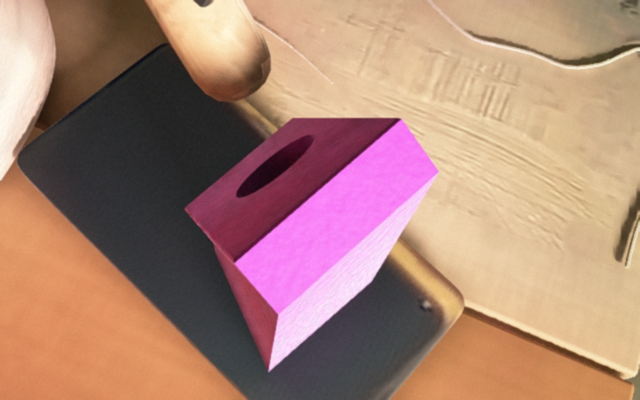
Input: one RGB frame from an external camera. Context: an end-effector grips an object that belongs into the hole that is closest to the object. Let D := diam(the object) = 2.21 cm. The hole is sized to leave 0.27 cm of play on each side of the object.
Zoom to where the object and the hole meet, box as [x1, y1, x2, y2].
[90, 0, 420, 330]
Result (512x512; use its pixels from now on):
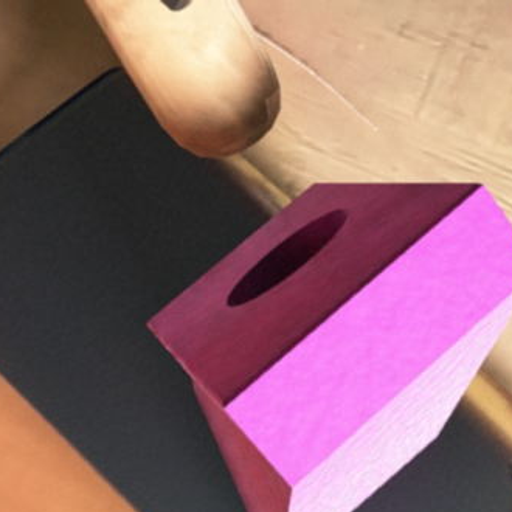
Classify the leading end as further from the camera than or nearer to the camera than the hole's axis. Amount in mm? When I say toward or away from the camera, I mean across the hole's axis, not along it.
1.5 mm further
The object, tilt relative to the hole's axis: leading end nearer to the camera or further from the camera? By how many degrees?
3° further
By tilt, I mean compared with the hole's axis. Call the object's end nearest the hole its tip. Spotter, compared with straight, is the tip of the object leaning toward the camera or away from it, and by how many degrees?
Away from the camera, 3°
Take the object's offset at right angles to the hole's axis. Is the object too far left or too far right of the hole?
right
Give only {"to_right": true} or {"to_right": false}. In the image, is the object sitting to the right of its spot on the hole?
{"to_right": true}
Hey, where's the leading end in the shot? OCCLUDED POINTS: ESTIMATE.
(248, 144)
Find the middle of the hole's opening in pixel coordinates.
(286, 256)
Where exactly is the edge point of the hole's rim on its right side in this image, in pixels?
(347, 209)
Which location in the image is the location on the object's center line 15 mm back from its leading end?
(202, 70)
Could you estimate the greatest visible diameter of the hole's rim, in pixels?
154
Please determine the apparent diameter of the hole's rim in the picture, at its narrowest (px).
32
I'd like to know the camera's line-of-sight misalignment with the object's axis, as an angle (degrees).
82
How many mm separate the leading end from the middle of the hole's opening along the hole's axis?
20.0 mm
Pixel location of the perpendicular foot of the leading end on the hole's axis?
(217, 169)
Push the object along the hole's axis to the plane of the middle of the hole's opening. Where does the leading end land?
(315, 231)
